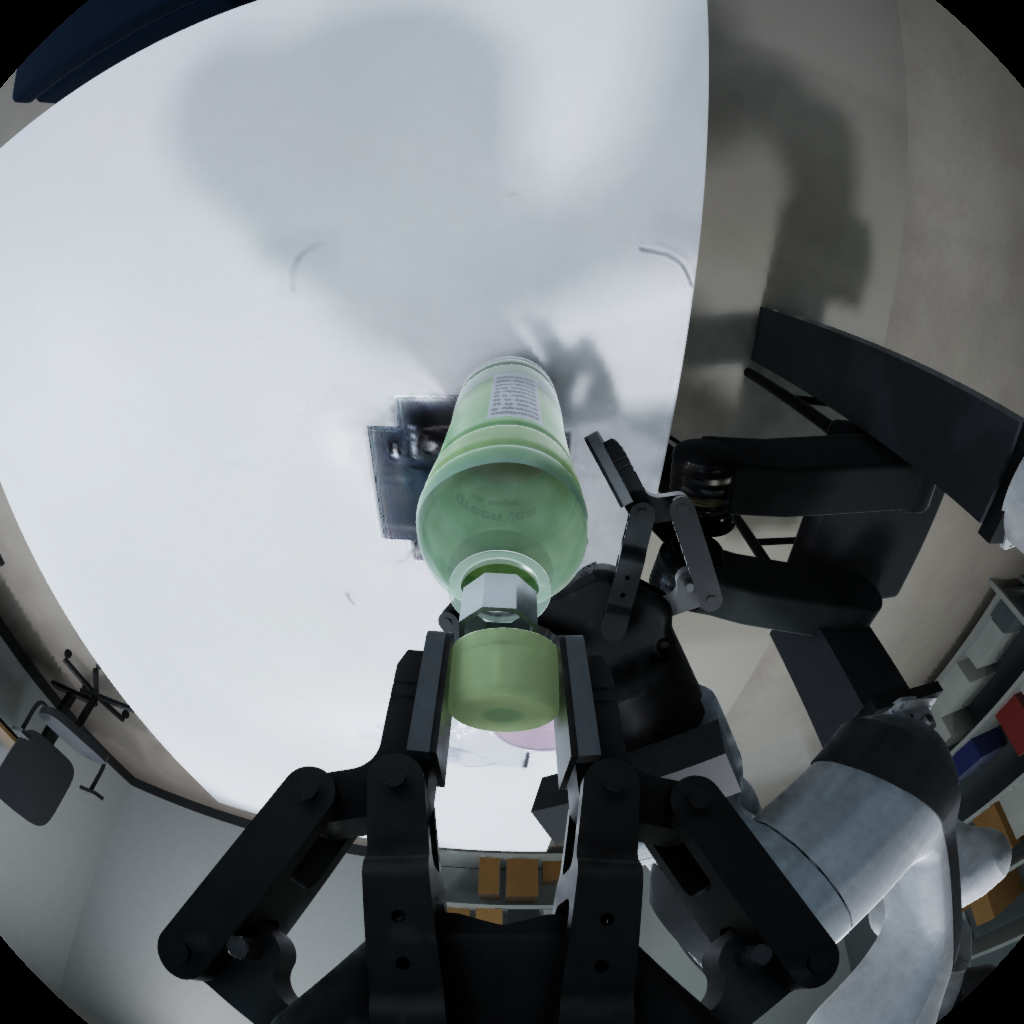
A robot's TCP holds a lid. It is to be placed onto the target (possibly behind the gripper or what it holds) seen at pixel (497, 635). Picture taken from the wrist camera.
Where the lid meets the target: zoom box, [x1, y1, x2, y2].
[410, 600, 560, 750]
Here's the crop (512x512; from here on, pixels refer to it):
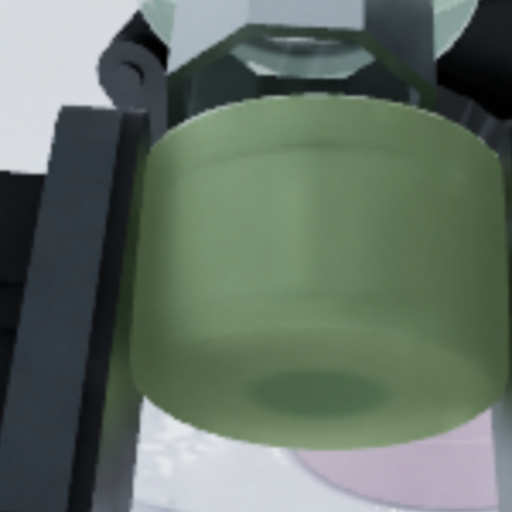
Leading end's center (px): (323, 188)
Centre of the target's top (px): (299, 120)
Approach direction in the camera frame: [0.01, -0.53, 0.85]
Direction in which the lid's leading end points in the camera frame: [0.01, -0.69, 0.73]
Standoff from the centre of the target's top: 7 mm
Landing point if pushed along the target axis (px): (325, 121)
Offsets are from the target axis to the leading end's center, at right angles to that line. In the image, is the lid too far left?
No
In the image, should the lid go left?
Yes
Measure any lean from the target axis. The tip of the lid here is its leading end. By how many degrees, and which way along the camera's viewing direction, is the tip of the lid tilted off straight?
12° toward the camera
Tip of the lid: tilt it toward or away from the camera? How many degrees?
Away, 12°
